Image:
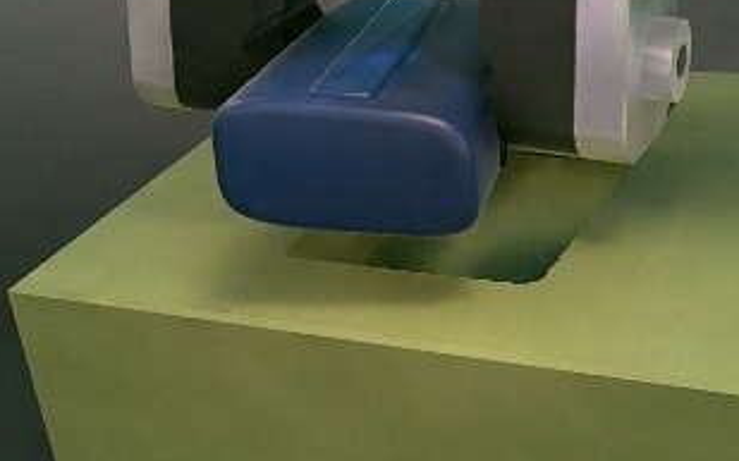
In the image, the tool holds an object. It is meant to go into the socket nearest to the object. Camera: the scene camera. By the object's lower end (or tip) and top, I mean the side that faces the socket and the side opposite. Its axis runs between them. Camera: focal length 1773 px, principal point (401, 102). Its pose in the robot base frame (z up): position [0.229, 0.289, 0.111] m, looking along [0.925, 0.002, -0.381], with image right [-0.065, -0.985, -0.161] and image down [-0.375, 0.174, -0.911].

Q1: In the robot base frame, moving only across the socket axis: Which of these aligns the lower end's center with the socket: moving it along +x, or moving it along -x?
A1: +x

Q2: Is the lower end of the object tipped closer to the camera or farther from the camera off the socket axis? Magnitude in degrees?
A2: Closer, 1°

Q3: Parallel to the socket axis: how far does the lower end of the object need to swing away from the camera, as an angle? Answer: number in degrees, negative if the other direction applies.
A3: +1

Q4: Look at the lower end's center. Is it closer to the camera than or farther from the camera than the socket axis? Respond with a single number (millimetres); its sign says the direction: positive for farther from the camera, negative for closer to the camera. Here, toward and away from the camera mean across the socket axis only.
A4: -7.0

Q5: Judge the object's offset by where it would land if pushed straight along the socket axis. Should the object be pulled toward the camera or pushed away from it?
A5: pushed

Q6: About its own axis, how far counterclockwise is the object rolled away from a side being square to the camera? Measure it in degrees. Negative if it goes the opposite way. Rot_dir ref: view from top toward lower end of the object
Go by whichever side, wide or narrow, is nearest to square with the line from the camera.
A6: -14

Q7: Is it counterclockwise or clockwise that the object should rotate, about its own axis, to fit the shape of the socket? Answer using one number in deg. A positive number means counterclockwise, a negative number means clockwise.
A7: -15

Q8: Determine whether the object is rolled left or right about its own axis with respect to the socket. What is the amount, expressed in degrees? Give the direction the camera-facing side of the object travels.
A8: Right, 15°

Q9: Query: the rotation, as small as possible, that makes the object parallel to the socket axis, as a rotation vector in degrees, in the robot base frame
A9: [-8, -1, 0]

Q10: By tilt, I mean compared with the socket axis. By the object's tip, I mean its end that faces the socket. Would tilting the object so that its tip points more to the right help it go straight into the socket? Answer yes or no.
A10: yes

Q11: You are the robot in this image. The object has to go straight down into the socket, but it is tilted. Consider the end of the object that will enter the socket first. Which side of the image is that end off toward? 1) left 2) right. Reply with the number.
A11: 1

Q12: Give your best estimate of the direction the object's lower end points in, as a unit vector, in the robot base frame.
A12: [-0.02, 0.14, -0.99]

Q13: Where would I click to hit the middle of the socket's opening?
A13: (495, 175)

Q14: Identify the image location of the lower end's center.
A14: (394, 160)

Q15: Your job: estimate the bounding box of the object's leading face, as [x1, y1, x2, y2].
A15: [244, 91, 517, 246]

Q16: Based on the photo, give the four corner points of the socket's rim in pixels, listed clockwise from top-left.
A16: (279, 255), (463, 88), (691, 101), (536, 285)

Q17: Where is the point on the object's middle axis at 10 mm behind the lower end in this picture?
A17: (392, 68)

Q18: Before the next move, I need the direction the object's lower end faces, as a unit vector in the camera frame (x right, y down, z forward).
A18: [0.02, 0.93, 0.36]

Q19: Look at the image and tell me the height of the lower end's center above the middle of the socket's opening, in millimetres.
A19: 6.7 mm

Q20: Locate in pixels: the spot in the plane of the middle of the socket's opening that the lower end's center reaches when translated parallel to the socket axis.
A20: (405, 219)
